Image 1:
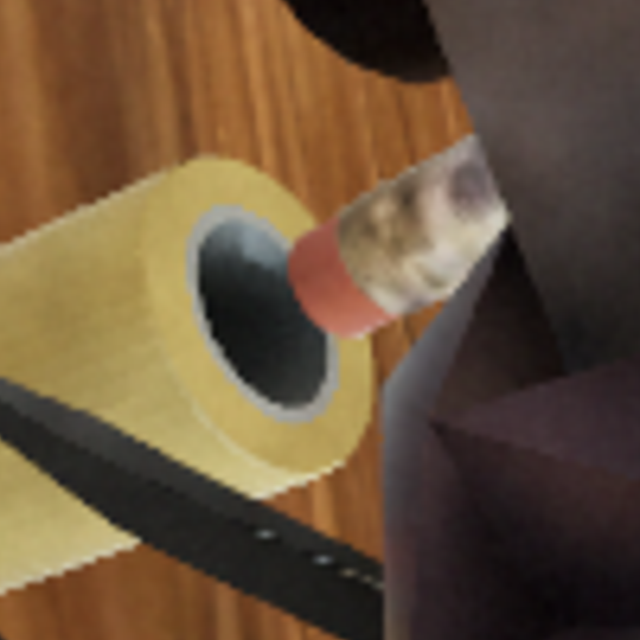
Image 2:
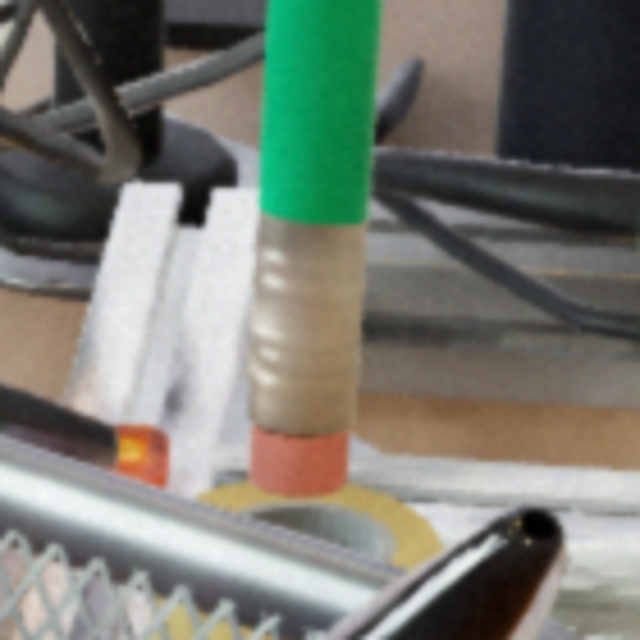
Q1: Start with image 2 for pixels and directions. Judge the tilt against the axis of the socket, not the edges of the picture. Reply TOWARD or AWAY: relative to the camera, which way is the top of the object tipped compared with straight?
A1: AWAY
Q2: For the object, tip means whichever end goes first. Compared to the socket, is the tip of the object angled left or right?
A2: Left.
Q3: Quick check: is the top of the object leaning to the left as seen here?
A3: No.
